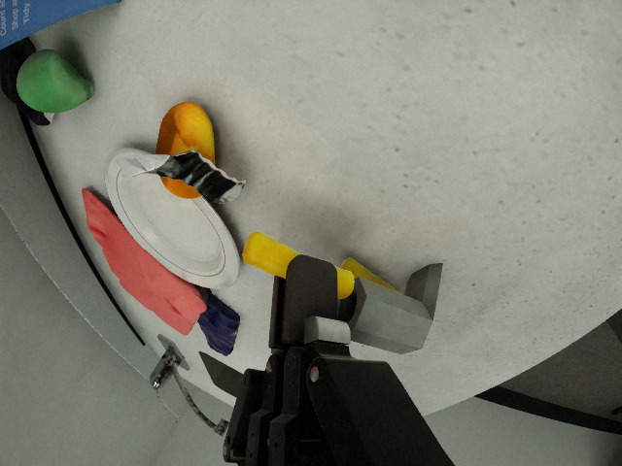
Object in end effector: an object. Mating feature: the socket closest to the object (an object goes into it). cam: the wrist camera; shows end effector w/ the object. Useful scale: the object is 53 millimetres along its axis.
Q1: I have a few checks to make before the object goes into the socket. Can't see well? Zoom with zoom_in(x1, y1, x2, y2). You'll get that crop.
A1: zoom_in(240, 190, 390, 340)
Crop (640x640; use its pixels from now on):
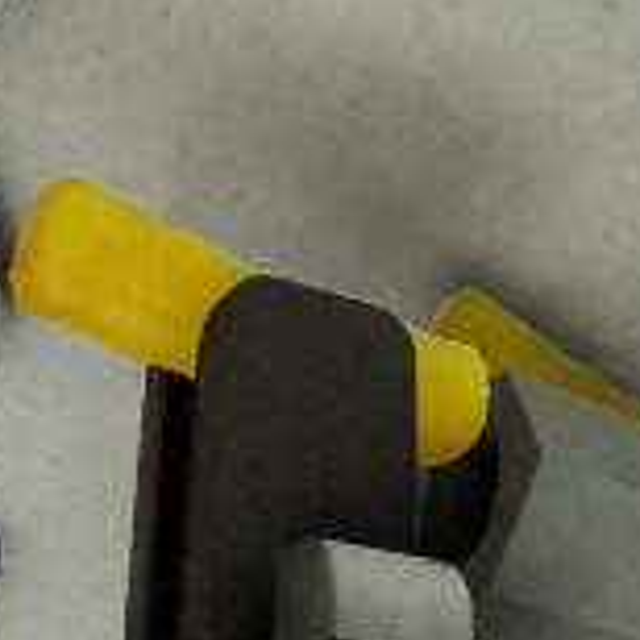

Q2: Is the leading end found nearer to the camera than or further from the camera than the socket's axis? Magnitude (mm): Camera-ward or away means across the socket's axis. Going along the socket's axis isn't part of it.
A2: 2 mm nearer

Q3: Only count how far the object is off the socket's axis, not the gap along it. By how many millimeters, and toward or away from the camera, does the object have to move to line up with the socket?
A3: 2 mm away from the camera.

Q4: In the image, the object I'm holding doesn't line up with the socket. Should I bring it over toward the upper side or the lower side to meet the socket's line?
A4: lower

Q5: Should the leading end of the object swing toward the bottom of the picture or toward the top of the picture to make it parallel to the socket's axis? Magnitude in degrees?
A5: 0.0°

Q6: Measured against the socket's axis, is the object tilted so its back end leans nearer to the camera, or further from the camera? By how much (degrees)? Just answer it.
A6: 1.0° nearer
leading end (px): (468, 413)
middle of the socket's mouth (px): (457, 496)
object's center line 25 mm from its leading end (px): (275, 335)
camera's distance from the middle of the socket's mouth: 15.5 cm
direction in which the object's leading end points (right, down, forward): [0.85, 0.39, 0.34]
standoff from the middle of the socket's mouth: 4 mm
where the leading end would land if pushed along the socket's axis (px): (495, 424)
